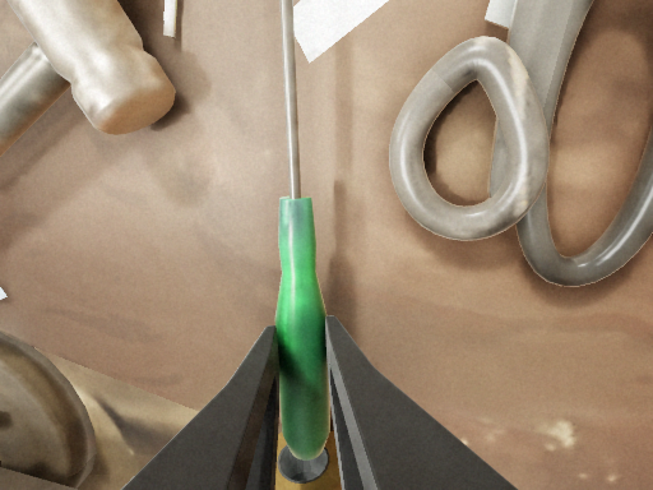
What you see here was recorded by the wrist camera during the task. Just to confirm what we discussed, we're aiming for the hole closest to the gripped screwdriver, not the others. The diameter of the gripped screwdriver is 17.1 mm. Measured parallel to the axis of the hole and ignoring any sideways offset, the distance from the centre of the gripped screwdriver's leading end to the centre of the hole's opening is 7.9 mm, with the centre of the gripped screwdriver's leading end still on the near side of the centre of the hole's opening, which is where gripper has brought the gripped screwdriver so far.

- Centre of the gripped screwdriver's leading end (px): (307, 447)
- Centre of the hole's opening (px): (303, 459)
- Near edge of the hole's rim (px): (304, 481)
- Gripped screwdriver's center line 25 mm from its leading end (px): (304, 389)
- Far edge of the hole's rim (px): (302, 439)
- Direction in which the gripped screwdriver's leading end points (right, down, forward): [0.02, 0.96, 0.28]
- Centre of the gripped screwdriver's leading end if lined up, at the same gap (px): (302, 442)
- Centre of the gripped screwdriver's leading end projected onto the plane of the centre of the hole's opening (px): (308, 464)

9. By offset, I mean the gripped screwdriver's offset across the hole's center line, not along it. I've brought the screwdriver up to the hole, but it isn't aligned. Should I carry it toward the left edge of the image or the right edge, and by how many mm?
The left edge, 2 mm

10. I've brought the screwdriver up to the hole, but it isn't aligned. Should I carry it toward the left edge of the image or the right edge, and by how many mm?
The left edge, 2 mm

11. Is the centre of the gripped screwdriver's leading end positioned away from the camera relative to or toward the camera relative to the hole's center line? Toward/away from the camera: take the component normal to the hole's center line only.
Toward

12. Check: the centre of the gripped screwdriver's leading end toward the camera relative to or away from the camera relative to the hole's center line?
Toward

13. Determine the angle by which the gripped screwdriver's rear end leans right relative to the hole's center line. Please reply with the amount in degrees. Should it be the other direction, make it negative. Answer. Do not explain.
0
